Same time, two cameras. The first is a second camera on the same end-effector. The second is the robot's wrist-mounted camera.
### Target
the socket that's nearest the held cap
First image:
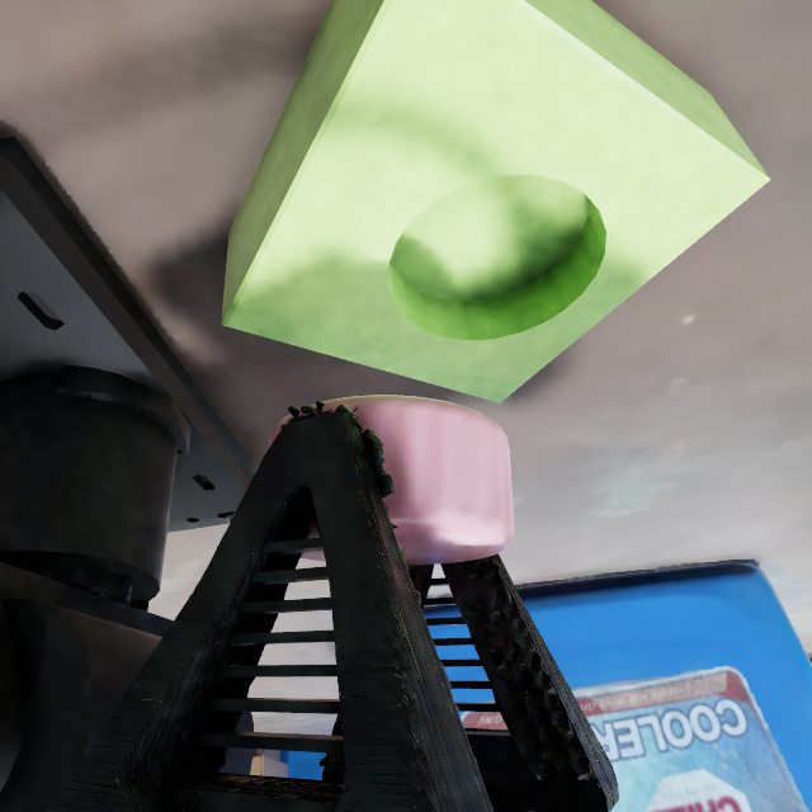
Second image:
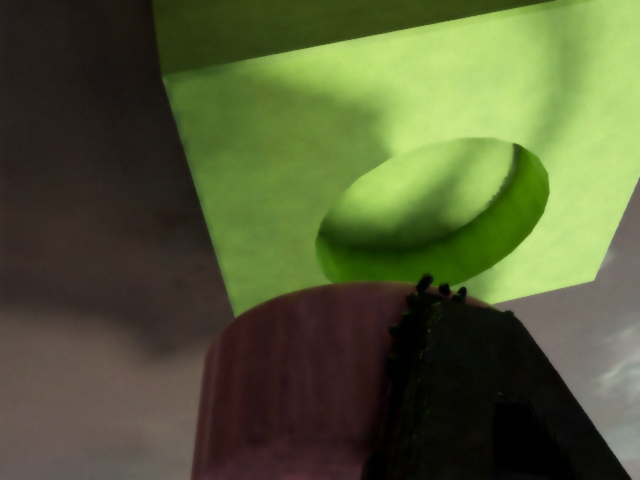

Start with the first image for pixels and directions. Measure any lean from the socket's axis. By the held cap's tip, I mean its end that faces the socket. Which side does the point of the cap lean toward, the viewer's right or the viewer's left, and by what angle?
The viewer's right, 7.9°
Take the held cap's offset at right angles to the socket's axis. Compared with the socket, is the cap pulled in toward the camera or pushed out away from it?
Pushed out
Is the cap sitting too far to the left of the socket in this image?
Yes
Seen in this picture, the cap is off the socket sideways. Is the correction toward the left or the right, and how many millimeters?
Toward the right, 32 mm
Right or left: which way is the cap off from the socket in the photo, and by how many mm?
Left, 32 mm
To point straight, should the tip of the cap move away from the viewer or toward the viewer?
away
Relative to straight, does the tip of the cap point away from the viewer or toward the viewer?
toward
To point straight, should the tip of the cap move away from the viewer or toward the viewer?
away
